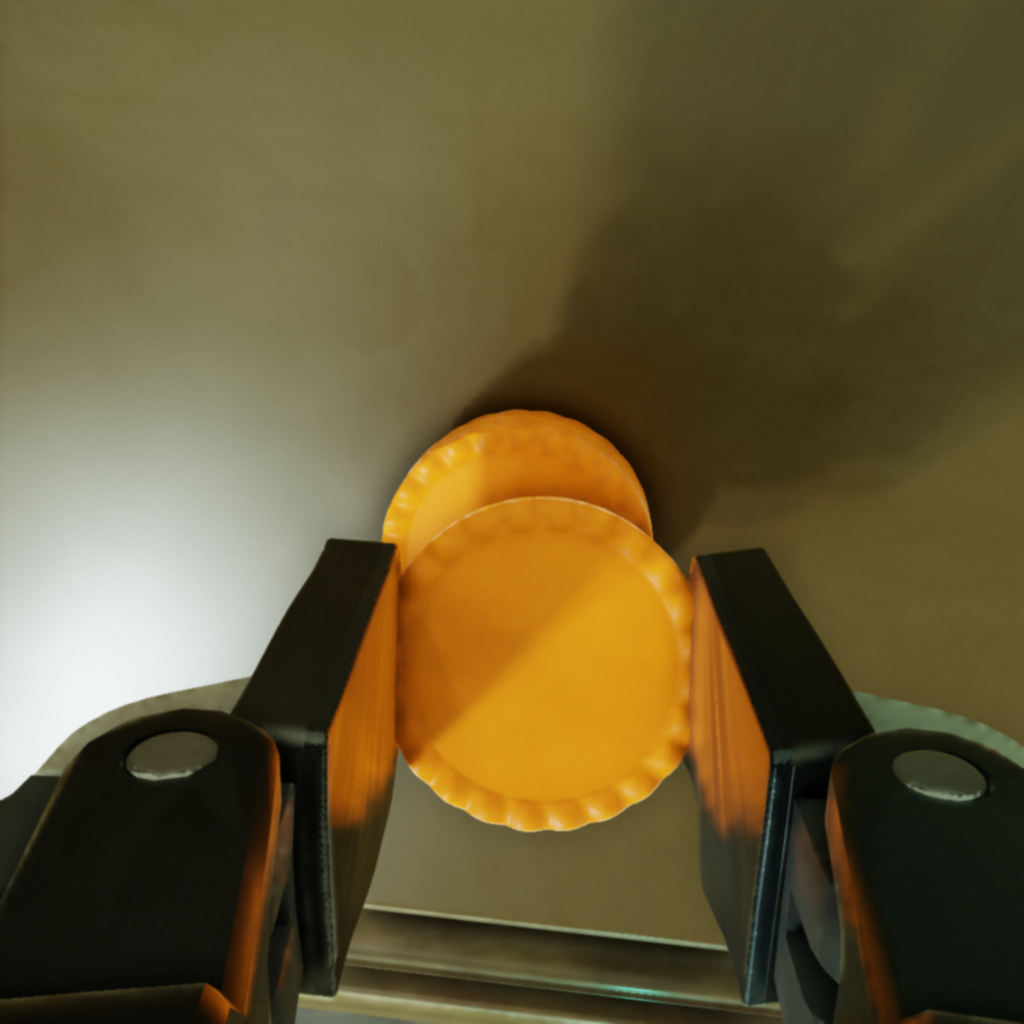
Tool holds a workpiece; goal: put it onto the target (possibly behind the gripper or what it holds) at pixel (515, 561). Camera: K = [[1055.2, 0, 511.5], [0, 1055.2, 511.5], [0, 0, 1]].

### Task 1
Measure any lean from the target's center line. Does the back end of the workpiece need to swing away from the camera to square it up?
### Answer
Yes
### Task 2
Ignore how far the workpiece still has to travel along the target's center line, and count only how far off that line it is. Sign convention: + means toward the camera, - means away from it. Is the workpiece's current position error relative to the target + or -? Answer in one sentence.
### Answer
The error is -.
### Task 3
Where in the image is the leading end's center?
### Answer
(541,653)
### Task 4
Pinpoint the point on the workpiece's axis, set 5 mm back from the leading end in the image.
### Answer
(542,664)
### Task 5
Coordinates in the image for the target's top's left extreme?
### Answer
(379,536)
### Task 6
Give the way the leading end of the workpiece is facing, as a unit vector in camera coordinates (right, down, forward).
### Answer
[0.02, -0.07, 1.00]
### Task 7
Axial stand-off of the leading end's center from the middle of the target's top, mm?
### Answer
17 mm
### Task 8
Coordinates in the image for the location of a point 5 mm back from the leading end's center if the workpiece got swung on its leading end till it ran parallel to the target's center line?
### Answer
(538,676)
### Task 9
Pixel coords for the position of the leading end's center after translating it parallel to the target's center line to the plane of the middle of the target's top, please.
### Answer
(550,588)
